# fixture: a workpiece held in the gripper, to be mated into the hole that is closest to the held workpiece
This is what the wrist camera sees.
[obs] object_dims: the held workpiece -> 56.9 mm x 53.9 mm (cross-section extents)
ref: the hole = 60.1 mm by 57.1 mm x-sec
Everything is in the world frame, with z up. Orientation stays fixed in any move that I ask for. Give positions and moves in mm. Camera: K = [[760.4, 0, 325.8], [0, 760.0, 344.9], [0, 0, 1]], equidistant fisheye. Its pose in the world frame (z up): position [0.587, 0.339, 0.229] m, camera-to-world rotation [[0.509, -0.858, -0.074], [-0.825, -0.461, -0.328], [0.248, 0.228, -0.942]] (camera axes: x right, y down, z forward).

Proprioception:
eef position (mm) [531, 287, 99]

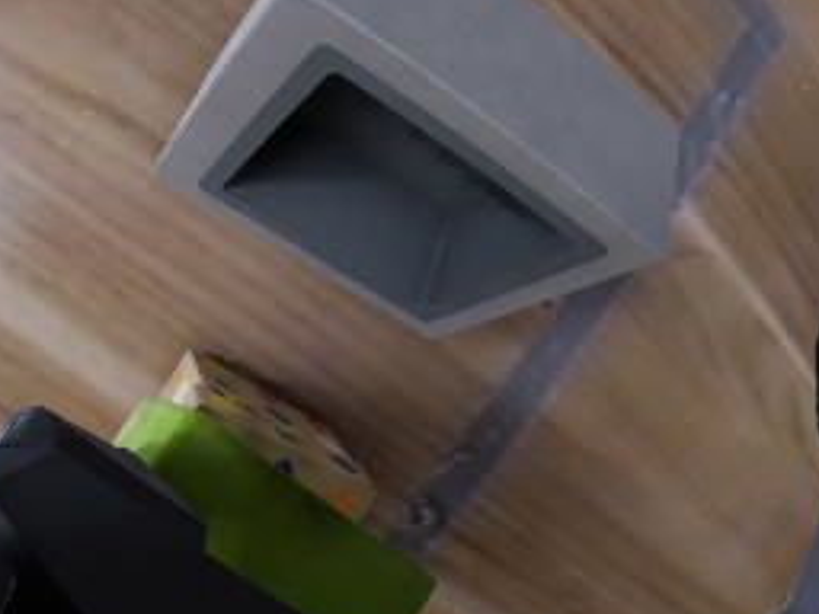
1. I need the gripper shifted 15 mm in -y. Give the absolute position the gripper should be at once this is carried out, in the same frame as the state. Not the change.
[531, 272, 99]
